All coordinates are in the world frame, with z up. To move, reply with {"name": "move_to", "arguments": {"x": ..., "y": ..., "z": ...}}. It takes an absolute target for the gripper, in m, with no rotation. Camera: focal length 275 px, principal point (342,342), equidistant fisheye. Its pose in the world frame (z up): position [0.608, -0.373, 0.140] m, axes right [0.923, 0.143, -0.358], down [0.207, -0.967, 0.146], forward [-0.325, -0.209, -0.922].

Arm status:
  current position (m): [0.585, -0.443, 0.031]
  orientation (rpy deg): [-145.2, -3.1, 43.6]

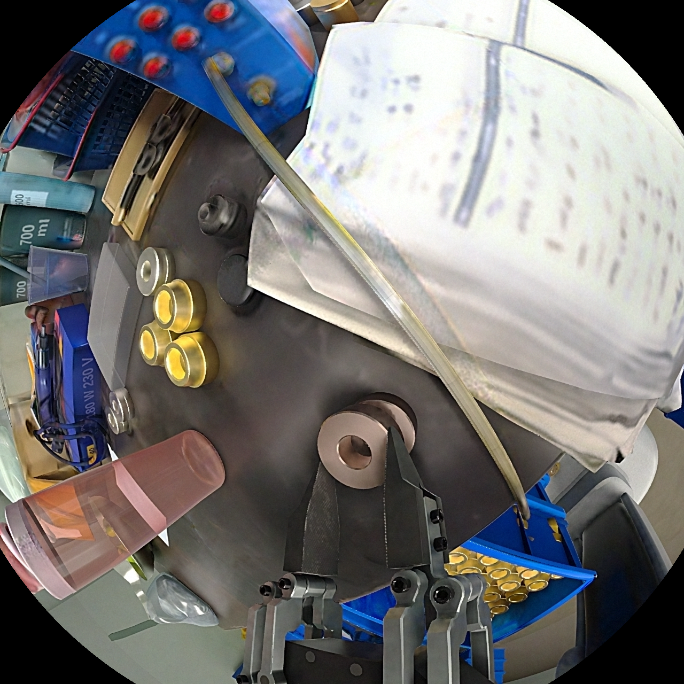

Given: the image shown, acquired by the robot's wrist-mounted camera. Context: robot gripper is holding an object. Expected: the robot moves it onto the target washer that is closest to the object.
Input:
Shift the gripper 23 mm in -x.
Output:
{"name": "move_to", "arguments": {"x": 0.562, "y": -0.443, "z": 0.031}}
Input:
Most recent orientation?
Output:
[-145.2, -3.1, 43.6]
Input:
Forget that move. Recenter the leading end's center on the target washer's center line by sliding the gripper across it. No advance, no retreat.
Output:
{"name": "move_to", "arguments": {"x": 0.588, "y": -0.444, "z": 0.031}}
